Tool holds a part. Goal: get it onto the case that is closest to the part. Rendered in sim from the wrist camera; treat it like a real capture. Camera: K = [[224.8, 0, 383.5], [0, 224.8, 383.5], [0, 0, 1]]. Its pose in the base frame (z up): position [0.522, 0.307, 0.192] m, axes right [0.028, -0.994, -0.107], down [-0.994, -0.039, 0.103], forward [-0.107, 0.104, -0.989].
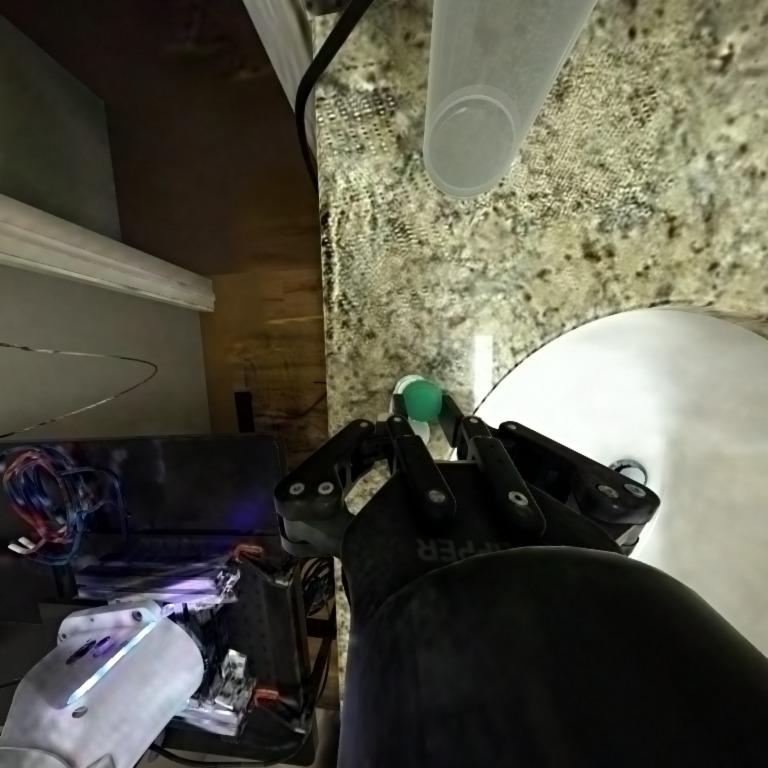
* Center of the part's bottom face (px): x=420, y=399
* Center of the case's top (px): x=413, y=394
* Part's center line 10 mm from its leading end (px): x=422, y=403
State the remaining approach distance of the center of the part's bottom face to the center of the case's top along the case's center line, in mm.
Unclear when looking along the axis: probably 0 to 16 mm. A side view would settle it.
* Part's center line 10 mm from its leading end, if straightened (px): x=421, y=402
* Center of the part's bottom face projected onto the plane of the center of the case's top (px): x=420, y=398
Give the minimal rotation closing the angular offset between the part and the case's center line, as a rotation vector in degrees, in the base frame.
[-4, 6, 0]
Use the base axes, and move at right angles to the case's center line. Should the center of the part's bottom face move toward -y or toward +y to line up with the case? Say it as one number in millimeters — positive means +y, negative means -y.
6
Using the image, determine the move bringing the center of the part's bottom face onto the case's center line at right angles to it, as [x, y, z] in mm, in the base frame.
[3.2, 5.9, 0.0]
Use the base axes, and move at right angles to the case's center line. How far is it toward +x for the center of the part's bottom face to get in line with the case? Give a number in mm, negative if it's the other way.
3
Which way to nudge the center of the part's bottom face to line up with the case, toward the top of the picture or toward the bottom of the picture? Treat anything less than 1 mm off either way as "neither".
Up
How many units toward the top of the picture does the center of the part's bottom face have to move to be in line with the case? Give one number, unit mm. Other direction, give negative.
3
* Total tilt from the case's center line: 7.1 degrees
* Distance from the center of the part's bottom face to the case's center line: 7 mm
